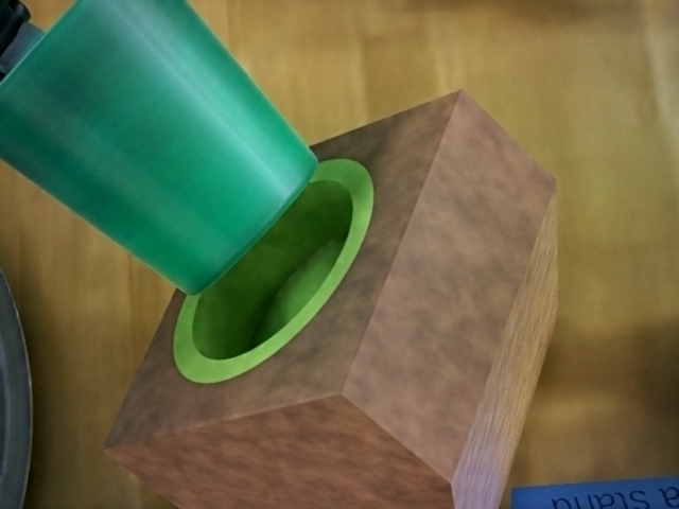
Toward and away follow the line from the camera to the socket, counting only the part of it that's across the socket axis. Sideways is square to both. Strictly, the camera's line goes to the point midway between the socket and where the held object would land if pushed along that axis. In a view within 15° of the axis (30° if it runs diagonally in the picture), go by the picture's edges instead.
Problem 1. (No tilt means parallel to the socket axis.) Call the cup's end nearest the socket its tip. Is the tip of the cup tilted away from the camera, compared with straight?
No
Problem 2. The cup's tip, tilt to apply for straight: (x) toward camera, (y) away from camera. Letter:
y
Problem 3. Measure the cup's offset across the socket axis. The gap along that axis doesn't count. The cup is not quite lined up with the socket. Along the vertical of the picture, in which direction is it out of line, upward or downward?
Upward
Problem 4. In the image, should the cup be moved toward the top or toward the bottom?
Bottom
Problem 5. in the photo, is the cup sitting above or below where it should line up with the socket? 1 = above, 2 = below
1
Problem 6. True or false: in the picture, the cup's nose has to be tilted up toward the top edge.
True
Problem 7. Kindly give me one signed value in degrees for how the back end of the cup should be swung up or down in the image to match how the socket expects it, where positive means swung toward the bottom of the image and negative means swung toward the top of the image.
+3°
